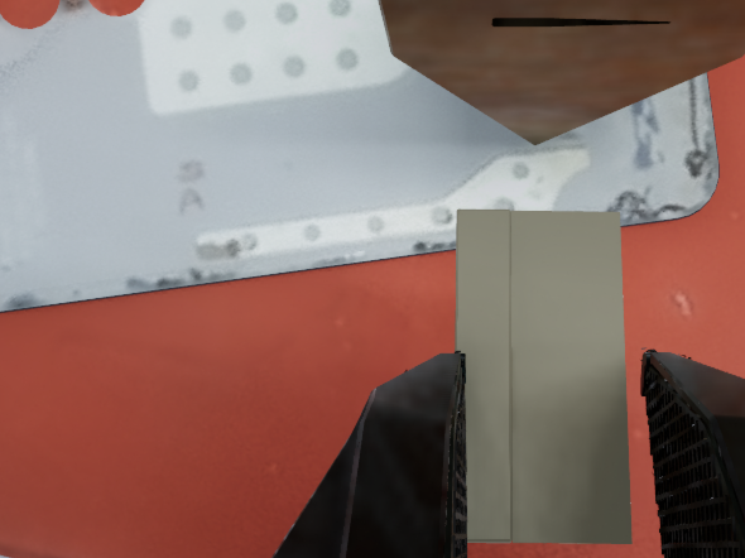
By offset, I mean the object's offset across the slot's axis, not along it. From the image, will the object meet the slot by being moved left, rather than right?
No

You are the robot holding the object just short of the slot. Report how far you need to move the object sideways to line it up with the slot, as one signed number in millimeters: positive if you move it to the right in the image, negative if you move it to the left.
+5.1 mm

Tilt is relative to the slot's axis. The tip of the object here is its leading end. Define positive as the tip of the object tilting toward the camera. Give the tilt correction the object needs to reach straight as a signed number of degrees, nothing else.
16
